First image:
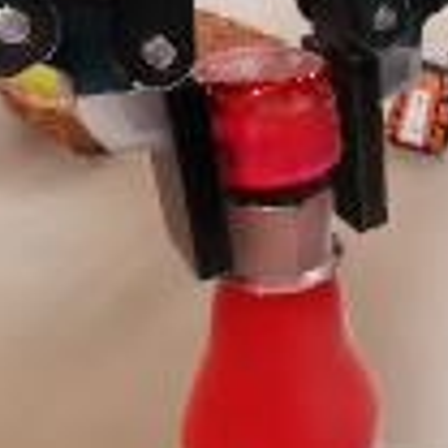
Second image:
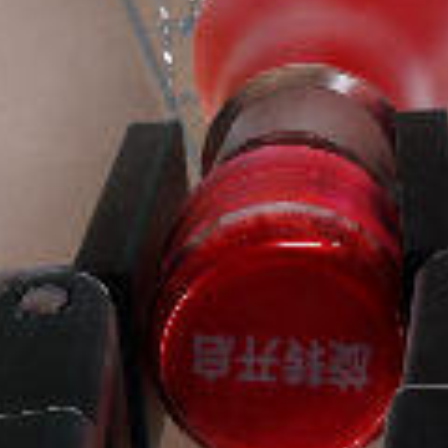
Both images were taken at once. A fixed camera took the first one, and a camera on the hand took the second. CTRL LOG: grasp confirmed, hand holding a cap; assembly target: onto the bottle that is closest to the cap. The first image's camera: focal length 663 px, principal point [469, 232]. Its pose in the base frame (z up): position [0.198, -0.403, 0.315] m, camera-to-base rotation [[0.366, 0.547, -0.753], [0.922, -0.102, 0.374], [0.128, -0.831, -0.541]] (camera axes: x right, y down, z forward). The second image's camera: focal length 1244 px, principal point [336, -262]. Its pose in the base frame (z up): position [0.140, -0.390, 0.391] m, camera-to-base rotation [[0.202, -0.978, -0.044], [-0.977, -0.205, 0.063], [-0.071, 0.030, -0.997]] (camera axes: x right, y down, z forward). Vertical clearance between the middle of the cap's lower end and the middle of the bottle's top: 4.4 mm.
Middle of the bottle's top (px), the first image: [274, 179]
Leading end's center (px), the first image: [271, 156]
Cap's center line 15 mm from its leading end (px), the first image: [260, 84]
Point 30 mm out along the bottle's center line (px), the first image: [269, 33]
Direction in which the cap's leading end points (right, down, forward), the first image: [-0.02, 0.85, 0.52]
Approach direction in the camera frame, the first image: [-0.13, 0.83, 0.54]
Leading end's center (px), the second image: [288, 259]
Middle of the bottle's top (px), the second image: [293, 228]
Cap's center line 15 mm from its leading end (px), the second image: [283, 336]
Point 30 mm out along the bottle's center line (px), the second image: [260, 362]
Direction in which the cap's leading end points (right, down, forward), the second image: [0.00, -0.11, 0.99]
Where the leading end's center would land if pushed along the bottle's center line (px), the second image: [292, 243]
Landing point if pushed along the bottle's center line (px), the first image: [271, 175]
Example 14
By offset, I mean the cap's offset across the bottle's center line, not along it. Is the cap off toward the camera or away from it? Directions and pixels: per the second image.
away
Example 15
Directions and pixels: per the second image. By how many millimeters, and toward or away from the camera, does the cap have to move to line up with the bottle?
2 mm toward the camera.
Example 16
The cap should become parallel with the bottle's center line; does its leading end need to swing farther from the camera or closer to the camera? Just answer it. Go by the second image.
Farther
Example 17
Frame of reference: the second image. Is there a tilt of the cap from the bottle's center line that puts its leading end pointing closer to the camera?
Yes
